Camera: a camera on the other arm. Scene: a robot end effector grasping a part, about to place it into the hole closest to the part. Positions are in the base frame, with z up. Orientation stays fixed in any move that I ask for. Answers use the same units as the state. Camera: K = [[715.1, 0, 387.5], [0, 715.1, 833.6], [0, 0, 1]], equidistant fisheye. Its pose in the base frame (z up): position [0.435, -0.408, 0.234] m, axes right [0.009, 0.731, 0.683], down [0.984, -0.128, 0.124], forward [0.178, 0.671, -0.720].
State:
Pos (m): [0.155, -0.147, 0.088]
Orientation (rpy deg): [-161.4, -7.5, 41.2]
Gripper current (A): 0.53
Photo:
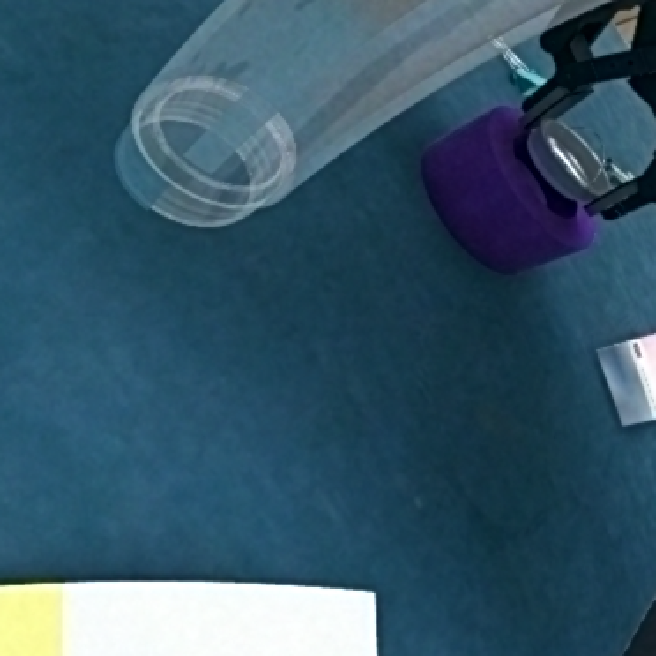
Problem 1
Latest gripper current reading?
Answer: 0.53 A
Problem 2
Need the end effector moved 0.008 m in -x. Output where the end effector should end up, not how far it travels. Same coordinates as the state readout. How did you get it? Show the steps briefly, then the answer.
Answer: Now at [0.155, -0.147, 0.088]
Move by [-0.008, 0.000, 0.000]
x: 0.155 - 0.008 = 0.147
y: -0.147 + 0.000 = -0.147
z: 0.088 + 0.000 = 0.088
=> [0.147, -0.147, 0.088]
